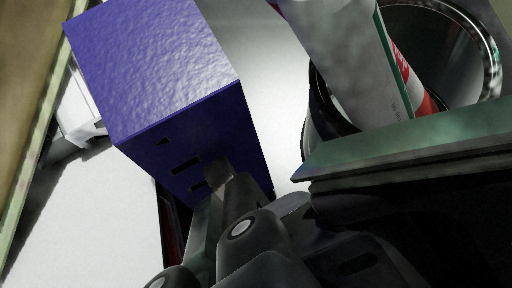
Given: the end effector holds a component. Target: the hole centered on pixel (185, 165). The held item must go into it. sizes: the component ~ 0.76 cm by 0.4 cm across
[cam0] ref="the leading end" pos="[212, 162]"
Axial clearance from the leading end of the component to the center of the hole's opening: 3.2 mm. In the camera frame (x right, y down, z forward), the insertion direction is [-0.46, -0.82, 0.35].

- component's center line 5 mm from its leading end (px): [221, 177]
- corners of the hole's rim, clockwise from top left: [169, 170], [196, 156], [200, 161], [174, 175]
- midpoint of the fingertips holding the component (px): [241, 213]
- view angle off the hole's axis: 68°
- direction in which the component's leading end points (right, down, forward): [-0.53, -0.82, 0.20]
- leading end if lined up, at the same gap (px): [190, 175]
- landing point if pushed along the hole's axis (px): [207, 152]
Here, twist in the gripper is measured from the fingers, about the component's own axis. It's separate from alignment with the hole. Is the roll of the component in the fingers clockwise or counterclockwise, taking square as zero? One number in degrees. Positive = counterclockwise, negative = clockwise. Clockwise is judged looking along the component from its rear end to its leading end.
9
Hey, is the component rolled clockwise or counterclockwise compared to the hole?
counterclockwise
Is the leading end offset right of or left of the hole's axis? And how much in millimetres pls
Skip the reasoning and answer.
right, 7.2 mm
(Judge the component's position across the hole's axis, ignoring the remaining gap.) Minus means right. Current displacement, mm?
-7.2 mm
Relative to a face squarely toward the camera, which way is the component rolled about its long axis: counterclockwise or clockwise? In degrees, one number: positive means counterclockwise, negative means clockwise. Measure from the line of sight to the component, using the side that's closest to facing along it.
21
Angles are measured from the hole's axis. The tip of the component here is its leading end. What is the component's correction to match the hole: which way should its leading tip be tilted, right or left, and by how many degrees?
Right, 5 degrees
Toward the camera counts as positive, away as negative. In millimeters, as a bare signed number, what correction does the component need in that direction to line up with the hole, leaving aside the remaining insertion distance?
-1.3
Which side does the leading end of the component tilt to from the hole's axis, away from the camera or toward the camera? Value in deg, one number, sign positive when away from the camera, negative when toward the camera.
-8
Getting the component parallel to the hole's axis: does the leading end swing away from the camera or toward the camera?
away
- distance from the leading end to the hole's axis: 7.3 mm
